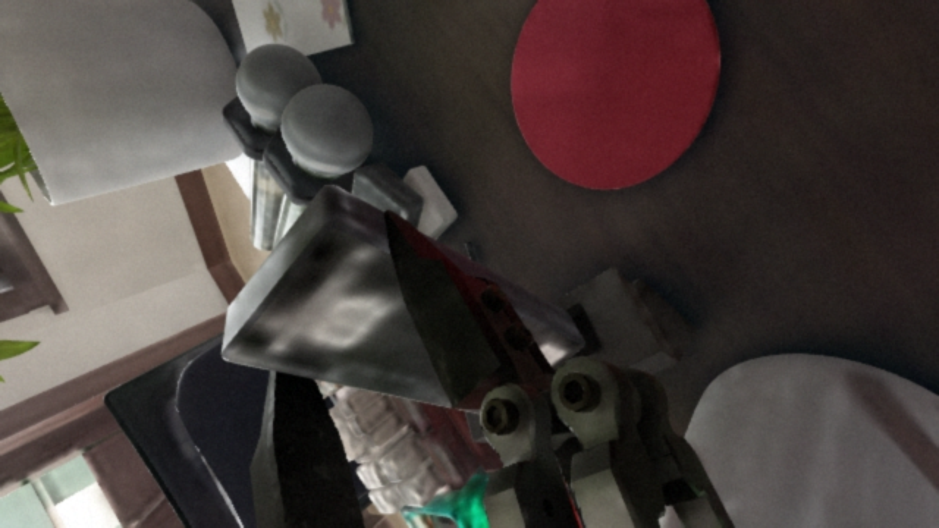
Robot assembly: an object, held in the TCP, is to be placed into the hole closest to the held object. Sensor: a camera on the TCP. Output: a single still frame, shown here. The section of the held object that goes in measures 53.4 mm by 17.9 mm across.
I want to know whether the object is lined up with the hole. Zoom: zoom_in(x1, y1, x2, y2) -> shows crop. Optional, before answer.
zoom_in(270, 28, 770, 528)
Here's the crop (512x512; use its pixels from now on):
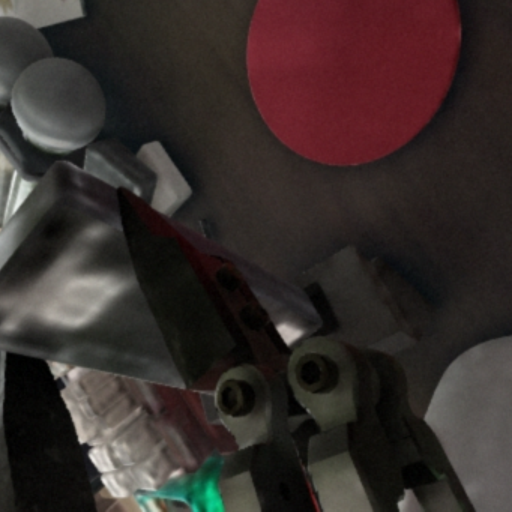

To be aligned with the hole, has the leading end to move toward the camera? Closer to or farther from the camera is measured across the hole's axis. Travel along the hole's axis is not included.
no

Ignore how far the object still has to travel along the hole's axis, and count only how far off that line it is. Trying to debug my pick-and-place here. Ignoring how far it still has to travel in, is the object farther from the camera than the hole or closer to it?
Closer

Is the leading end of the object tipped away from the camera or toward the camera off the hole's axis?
toward

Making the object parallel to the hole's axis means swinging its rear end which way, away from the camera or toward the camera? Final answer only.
toward

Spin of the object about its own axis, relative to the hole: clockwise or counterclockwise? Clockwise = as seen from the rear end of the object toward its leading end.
counterclockwise

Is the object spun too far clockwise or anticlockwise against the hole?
anticlockwise

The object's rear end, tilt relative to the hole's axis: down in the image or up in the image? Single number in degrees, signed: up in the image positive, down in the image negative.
+2

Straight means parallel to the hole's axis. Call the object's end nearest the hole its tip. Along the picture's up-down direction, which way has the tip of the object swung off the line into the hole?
Downward
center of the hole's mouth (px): (269, 337)
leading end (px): (267, 346)
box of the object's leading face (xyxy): [217, 291, 327, 399]
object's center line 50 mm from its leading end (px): (180, 315)
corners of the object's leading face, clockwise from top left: (217, 362), (306, 291), (327, 326), (230, 399)
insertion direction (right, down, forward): [0.59, 0.32, 0.74]
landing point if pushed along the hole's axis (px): (271, 347)
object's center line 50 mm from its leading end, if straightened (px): (193, 324)
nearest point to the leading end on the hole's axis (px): (265, 335)
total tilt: 8 degrees
